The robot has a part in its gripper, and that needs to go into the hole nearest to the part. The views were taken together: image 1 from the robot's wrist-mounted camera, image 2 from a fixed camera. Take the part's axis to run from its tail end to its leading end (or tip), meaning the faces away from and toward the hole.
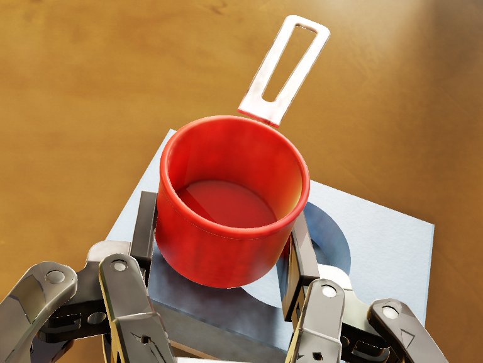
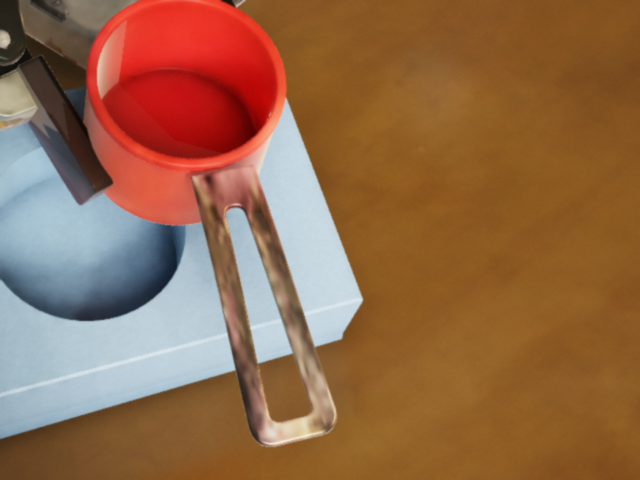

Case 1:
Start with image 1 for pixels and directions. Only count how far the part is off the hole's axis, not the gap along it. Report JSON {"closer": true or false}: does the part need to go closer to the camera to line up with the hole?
{"closer": false}
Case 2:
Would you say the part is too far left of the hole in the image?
Yes
